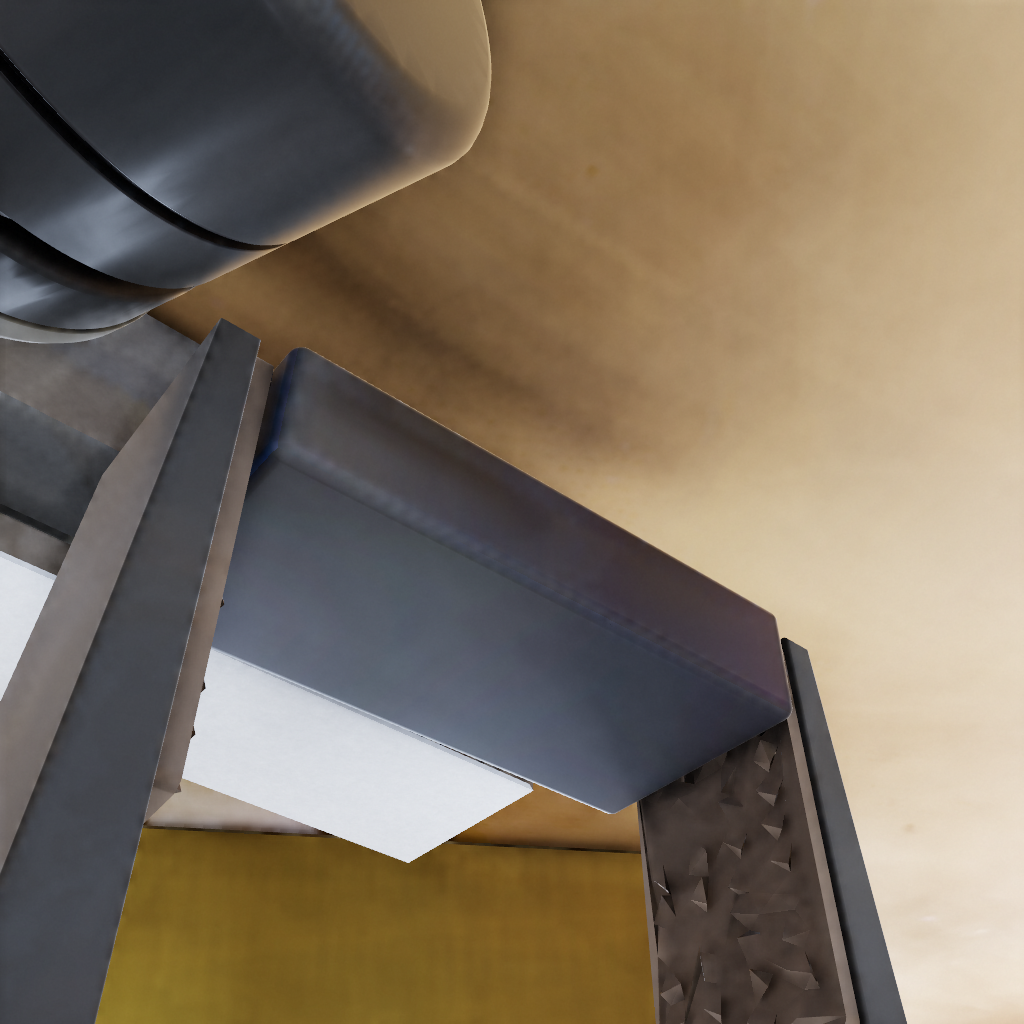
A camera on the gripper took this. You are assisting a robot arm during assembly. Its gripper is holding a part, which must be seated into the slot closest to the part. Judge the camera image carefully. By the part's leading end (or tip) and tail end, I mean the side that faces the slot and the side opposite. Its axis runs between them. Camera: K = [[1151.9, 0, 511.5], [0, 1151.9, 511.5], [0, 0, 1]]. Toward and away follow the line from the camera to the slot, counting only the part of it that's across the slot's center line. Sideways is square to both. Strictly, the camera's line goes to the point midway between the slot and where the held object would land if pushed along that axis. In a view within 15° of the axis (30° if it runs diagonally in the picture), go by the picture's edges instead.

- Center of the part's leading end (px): (399, 676)
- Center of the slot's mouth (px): (136, 515)
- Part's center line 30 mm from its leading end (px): (566, 546)
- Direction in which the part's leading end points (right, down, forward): [-0.62, 0.52, 0.58]
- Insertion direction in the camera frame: [-0.64, 0.51, 0.57]
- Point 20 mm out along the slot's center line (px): (221, 420)
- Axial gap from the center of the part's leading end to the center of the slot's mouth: 10.4 mm
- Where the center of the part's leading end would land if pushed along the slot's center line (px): (349, 713)
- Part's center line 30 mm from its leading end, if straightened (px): (571, 549)
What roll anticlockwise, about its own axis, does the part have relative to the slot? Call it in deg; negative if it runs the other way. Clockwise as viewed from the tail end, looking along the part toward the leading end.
0.3
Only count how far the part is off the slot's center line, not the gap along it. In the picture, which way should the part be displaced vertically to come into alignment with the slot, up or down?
Up
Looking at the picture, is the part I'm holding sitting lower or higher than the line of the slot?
lower
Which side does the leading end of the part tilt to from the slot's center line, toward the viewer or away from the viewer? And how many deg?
Away, 0.8 deg
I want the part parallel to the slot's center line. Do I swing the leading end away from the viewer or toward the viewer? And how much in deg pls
Toward, 0.8 deg
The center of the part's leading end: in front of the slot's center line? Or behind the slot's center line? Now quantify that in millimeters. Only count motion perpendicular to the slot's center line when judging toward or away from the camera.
Behind, 2.9 mm
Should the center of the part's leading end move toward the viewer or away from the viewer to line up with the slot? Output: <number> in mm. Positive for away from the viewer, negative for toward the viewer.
-2.9
